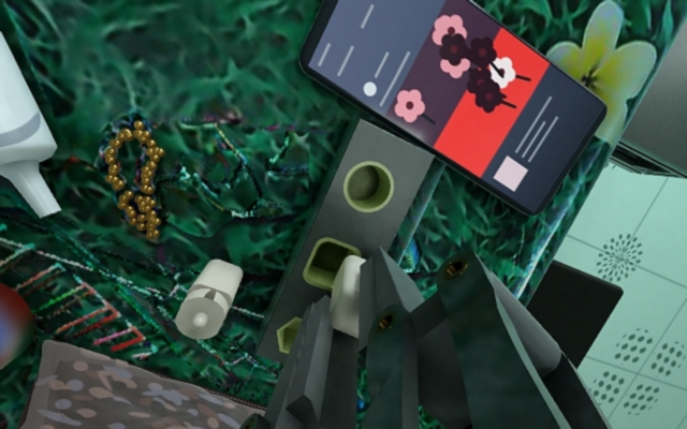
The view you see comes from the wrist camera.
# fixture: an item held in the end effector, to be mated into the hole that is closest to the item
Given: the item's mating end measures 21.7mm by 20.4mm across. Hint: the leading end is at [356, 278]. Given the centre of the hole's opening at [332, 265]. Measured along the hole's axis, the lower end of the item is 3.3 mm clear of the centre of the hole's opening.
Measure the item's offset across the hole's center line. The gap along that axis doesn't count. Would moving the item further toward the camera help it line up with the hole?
Yes
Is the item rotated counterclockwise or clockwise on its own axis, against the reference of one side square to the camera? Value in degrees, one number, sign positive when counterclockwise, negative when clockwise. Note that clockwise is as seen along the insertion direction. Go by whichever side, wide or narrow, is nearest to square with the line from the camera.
-27.7
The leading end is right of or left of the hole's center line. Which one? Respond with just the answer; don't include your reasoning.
right
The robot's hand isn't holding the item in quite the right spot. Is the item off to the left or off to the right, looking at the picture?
It's off to the right.
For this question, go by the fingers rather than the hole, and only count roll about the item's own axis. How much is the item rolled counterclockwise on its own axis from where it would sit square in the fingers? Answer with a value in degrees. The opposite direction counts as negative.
22.5
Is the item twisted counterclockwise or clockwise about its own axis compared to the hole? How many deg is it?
counterclockwise, 0.8°
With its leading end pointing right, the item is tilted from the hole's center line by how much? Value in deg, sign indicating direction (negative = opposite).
8.7
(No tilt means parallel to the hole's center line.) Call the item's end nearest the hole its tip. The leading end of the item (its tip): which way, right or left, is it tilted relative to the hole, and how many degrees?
Right, 8.7°
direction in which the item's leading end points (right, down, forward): [0.01, -0.25, 0.97]
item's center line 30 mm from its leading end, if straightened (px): [370, 309]
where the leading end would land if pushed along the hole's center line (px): [355, 275]
